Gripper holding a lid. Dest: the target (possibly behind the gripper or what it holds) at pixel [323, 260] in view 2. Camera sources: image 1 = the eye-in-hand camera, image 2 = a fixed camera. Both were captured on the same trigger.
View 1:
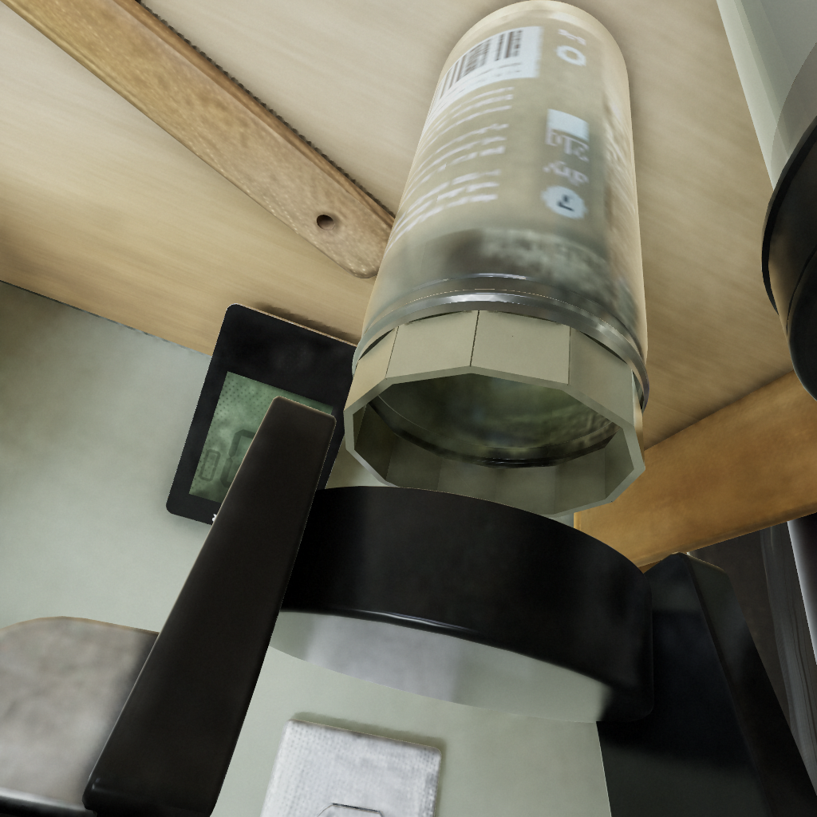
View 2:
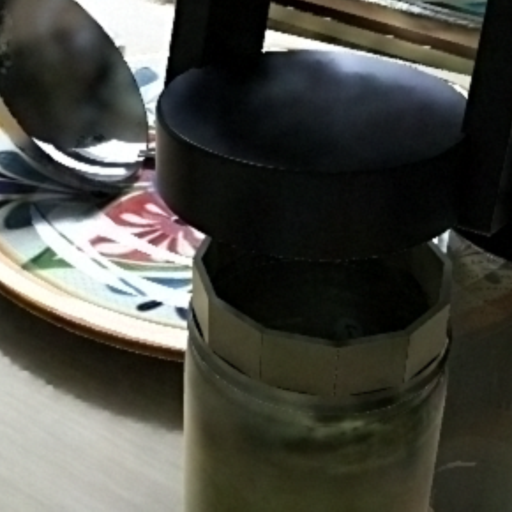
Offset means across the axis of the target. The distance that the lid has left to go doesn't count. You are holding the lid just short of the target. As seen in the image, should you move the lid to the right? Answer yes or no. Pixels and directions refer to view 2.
Yes
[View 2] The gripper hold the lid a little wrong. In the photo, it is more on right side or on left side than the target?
Left side
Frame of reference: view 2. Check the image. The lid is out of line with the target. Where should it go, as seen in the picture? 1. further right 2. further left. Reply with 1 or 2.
1
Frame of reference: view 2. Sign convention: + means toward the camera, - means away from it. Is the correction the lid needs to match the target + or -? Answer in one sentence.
The correction is -.
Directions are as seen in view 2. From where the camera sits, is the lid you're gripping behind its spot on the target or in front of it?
In front
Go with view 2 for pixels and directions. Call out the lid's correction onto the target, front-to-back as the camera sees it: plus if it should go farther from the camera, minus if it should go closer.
+1.6 mm
